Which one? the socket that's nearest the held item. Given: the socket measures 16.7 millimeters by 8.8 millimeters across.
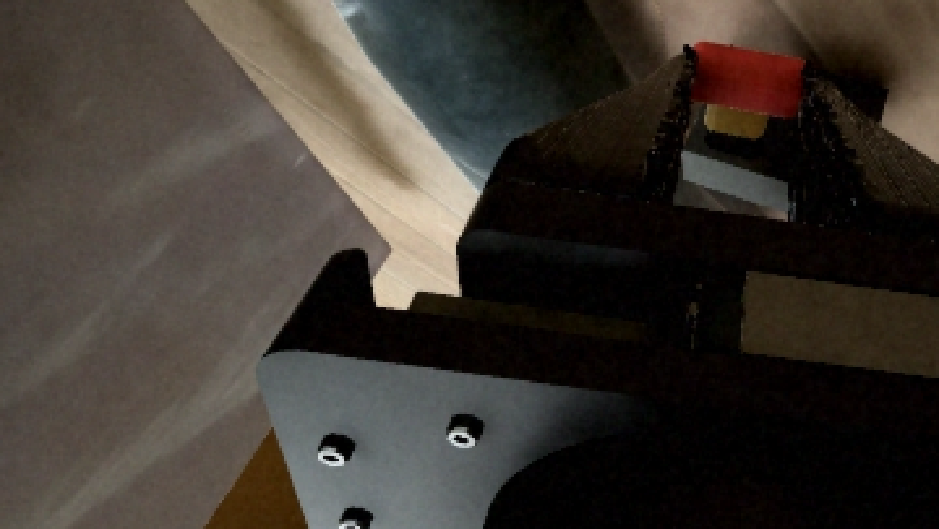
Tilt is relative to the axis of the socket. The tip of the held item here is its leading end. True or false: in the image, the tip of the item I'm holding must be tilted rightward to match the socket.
True
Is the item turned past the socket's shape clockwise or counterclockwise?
counterclockwise
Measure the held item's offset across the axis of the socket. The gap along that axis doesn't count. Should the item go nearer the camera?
No
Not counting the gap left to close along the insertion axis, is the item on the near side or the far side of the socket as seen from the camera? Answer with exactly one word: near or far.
near
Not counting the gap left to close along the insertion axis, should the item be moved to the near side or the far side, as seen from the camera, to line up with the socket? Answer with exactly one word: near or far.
far
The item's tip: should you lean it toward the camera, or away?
toward
